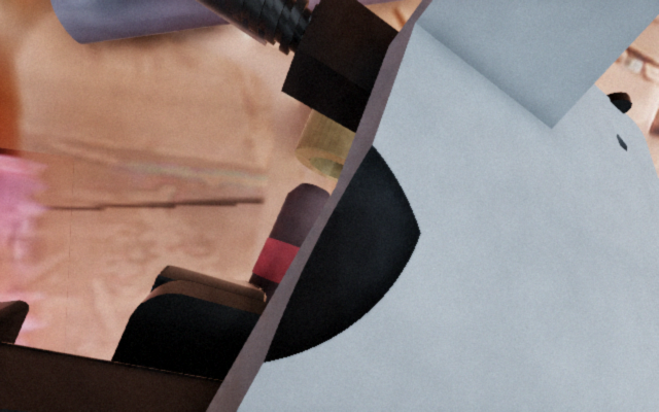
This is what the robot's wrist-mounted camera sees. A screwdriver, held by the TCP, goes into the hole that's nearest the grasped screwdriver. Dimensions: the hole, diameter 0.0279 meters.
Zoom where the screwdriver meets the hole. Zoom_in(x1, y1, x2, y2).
zoom_in(220, 100, 420, 300)
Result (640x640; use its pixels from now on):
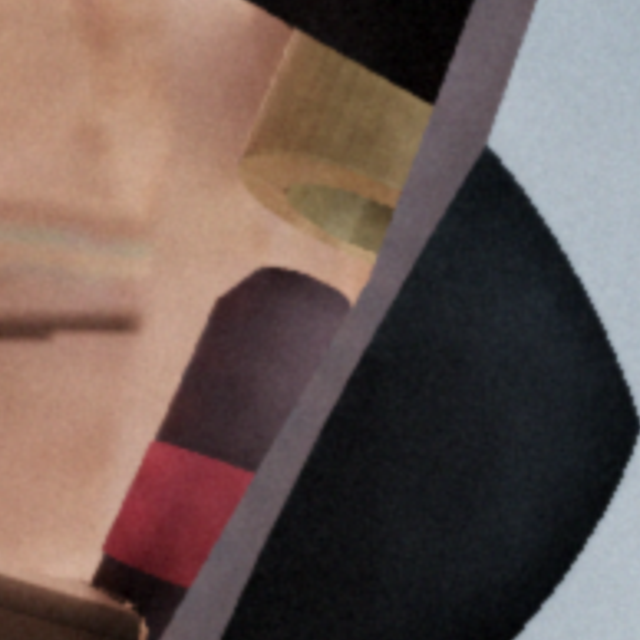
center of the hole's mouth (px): (366, 226)
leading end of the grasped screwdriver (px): (303, 288)
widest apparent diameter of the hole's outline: 179 px
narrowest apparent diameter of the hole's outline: 50 px
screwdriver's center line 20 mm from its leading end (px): (259, 407)
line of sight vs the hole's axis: 74°
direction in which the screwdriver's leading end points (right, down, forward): [0.32, -0.92, 0.23]
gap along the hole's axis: 12.7 mm
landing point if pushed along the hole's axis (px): (333, 216)
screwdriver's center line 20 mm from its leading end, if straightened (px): (254, 406)

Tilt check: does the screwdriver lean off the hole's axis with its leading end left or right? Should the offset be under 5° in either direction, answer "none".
none

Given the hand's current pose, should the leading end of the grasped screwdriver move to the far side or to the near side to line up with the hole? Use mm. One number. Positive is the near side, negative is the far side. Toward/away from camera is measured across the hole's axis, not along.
1.9

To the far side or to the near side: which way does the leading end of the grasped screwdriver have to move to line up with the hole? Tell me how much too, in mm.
1.9 mm to the near side

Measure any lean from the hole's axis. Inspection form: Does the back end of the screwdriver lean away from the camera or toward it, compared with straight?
The back end leans 5° toward the camera.

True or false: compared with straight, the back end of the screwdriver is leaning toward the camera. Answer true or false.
true
